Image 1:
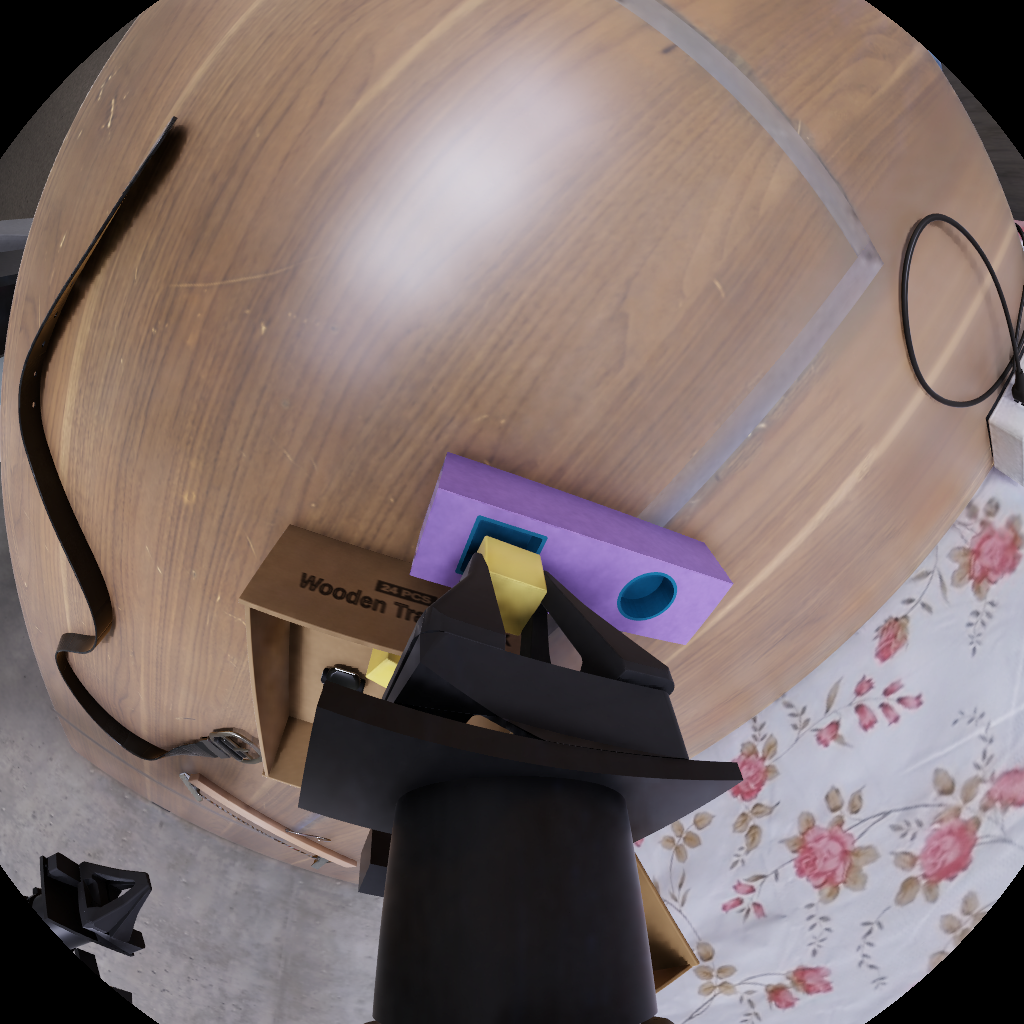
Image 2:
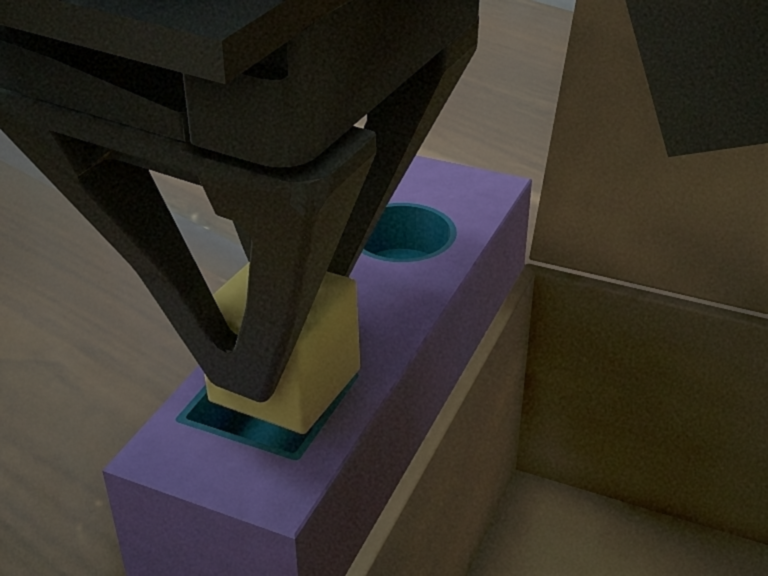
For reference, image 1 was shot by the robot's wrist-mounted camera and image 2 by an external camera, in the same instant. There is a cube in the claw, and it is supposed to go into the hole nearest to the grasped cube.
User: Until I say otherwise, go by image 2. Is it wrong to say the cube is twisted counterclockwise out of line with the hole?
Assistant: Yes

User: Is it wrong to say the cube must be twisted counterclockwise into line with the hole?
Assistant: No

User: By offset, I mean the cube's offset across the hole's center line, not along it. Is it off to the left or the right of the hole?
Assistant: right

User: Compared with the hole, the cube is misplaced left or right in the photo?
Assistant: Right
